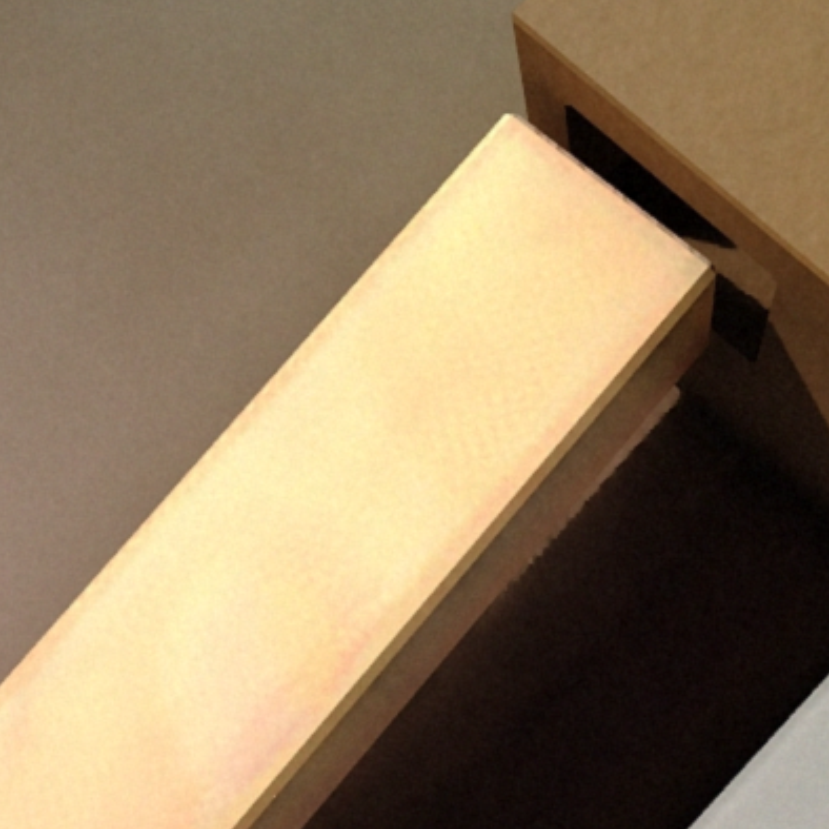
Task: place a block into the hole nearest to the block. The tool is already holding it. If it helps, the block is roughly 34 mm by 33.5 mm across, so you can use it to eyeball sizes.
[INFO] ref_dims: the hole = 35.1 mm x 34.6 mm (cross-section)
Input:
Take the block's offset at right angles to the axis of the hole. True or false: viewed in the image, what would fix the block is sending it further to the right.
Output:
True
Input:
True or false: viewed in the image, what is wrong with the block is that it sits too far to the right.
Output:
False
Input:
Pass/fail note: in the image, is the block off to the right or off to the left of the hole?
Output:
Off to the left
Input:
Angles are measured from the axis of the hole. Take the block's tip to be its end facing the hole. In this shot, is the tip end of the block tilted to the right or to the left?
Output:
It's tilted to the left.
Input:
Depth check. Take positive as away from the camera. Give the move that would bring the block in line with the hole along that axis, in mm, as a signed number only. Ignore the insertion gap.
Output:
-3
